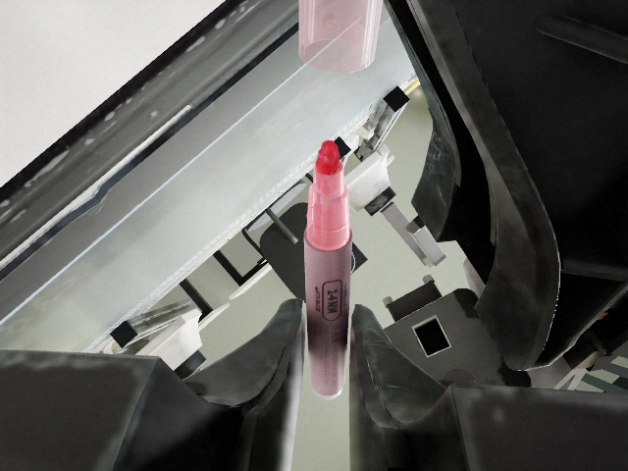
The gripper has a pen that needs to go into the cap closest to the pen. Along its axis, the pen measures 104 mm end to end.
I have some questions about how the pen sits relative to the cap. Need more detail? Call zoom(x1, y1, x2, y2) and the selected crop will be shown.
zoom(160, 0, 490, 330)
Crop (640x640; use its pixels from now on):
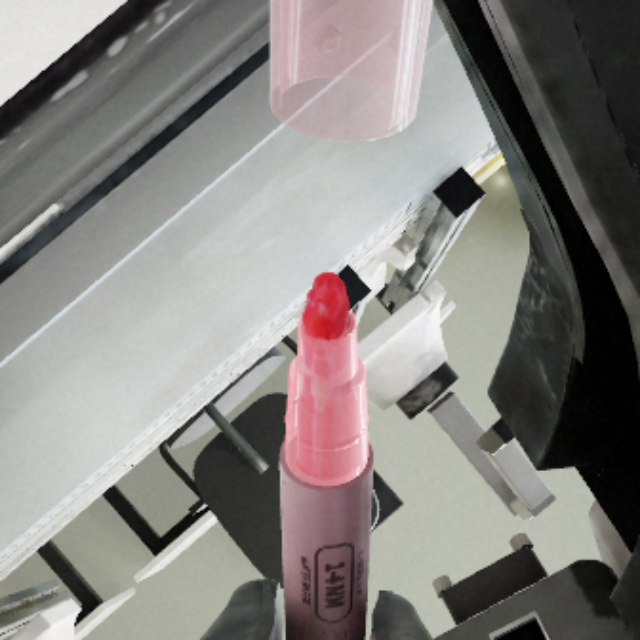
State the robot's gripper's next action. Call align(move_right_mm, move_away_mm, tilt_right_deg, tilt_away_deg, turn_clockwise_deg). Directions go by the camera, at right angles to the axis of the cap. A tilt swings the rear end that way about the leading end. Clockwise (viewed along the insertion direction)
align(0.1, 1.5, -3, -1, 0)
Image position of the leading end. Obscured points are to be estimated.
(328, 274)
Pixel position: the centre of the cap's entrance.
(343, 105)
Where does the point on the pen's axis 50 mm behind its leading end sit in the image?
(326, 573)
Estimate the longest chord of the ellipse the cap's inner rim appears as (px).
126 px
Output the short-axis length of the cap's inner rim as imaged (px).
60 px
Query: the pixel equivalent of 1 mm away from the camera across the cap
5.5
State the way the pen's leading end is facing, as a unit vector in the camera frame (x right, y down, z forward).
[-0.02, -0.68, -0.74]
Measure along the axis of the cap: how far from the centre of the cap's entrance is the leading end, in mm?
16 mm
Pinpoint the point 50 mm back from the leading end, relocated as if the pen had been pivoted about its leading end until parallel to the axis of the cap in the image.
(305, 574)
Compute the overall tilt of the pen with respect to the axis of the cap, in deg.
3 deg
